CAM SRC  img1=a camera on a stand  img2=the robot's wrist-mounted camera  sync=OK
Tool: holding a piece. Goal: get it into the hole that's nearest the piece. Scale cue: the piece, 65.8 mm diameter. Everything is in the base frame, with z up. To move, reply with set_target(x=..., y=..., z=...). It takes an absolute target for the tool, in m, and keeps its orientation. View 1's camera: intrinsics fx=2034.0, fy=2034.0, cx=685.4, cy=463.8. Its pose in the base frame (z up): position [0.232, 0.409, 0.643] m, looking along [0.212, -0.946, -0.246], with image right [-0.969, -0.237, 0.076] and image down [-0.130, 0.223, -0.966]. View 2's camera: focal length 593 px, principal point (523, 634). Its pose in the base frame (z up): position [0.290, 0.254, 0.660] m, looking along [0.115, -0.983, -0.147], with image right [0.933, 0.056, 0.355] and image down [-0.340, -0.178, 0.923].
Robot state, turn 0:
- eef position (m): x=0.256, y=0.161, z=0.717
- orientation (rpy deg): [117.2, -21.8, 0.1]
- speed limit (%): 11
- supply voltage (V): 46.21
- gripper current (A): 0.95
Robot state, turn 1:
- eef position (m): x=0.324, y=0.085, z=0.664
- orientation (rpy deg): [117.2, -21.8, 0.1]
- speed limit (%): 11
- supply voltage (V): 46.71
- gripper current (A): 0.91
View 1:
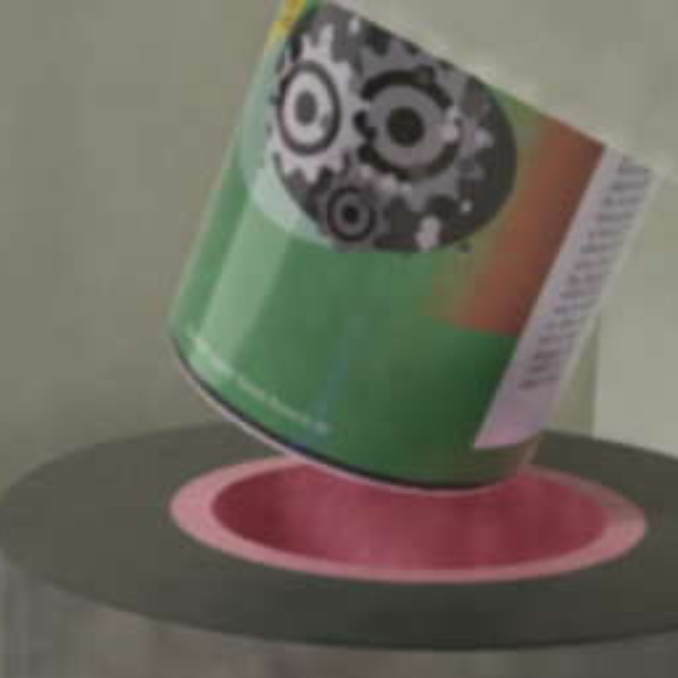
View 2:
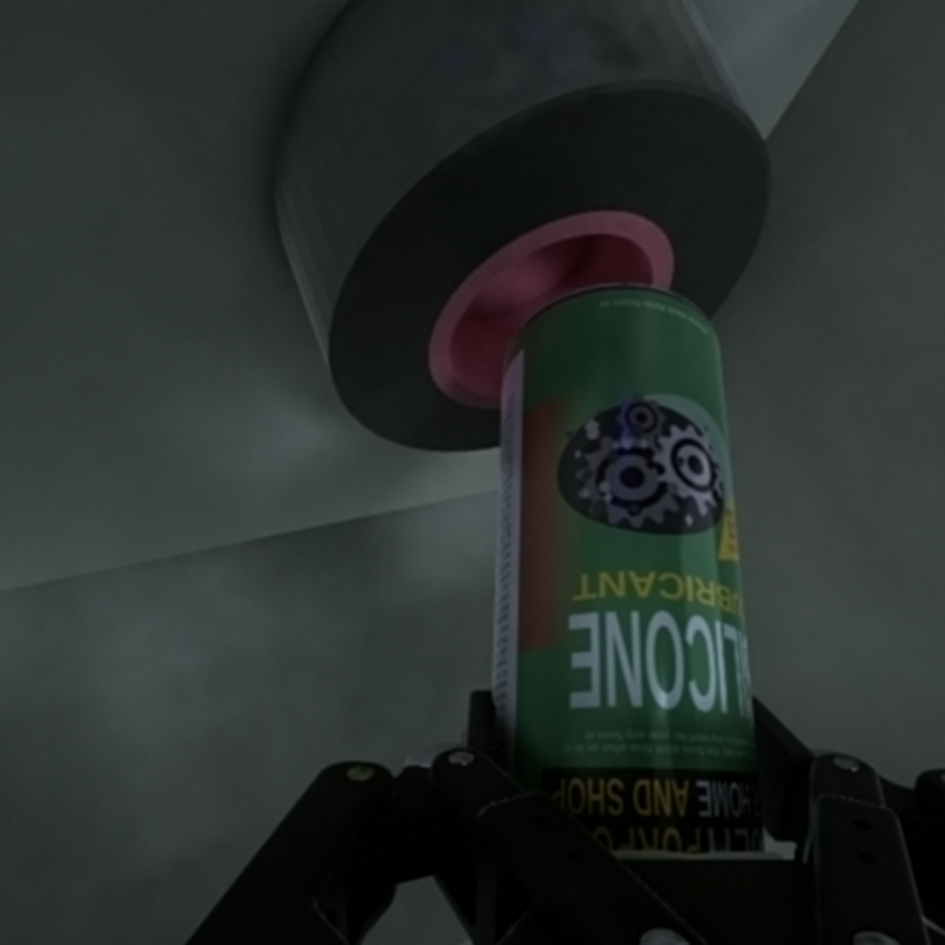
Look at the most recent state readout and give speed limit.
11%
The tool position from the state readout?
x=0.324, y=0.085, z=0.664
